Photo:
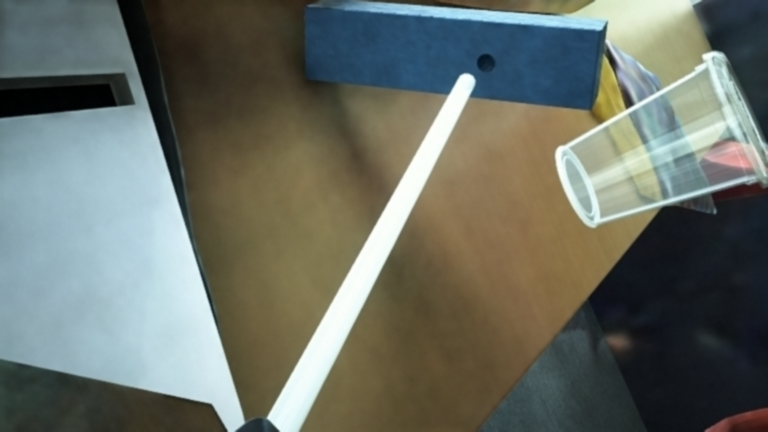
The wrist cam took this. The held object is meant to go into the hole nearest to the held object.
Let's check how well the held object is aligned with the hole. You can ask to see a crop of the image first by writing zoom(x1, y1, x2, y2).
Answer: zoom(410, 30, 520, 140)
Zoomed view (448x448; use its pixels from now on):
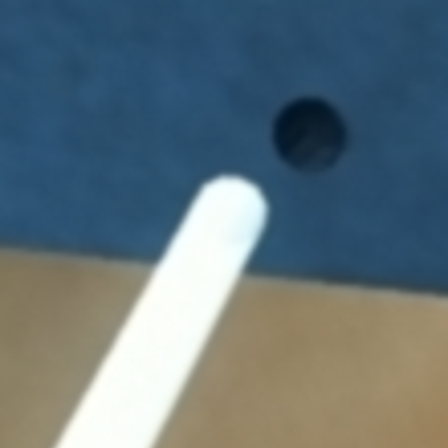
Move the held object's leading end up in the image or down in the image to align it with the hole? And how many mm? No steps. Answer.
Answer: 0 mm
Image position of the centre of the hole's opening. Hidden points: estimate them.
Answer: [309, 135]
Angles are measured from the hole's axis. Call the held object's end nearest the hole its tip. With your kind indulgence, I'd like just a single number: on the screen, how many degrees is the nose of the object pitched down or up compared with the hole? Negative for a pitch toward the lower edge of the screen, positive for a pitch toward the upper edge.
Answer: +9°
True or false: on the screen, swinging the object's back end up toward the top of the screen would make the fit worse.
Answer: False
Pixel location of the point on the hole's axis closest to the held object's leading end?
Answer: [229, 205]
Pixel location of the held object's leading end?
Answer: [230, 211]
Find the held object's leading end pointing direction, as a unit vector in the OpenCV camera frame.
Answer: [0.28, -0.51, 0.81]
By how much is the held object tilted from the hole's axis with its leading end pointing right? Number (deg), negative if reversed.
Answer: -3
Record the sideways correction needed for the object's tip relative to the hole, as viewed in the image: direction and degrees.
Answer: Right, 3°
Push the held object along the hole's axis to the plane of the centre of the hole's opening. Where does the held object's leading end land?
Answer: [310, 140]
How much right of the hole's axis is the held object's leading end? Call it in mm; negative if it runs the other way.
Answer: 0
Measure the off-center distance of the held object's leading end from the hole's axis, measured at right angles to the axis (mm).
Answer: 0 mm
